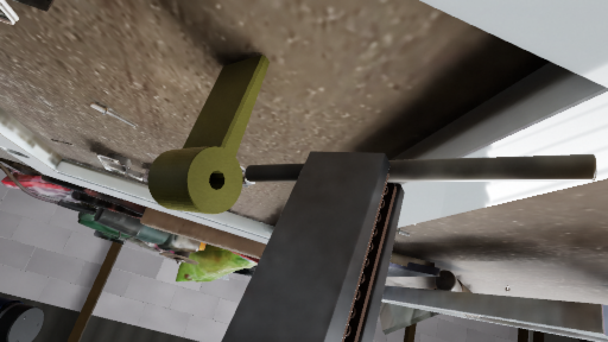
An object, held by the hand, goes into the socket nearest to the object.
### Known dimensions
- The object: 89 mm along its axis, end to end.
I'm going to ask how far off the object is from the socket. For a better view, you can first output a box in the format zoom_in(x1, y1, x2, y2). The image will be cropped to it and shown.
zoom_in(150, 120, 330, 300)
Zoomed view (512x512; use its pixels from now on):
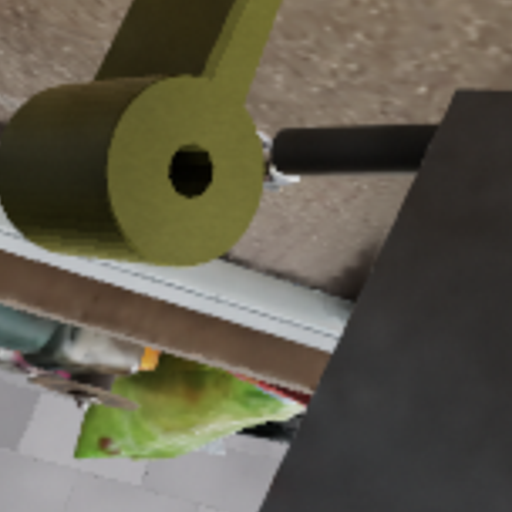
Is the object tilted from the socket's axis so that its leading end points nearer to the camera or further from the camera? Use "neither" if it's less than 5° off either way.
Nearer
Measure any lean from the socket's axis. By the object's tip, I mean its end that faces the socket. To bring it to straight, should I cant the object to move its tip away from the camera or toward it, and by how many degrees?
Tip away from the camera, 8°
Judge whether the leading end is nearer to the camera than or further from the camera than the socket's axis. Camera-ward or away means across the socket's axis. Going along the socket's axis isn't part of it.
Nearer
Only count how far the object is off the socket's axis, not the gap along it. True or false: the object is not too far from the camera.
True
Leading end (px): (284, 152)
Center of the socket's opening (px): (191, 170)
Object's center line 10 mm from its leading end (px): (353, 150)
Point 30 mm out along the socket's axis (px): (355, 173)
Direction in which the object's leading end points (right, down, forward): [-0.85, 0.02, 0.52]
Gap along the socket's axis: 0.021 m
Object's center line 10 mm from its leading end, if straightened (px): (345, 151)
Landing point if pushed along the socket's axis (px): (175, 152)
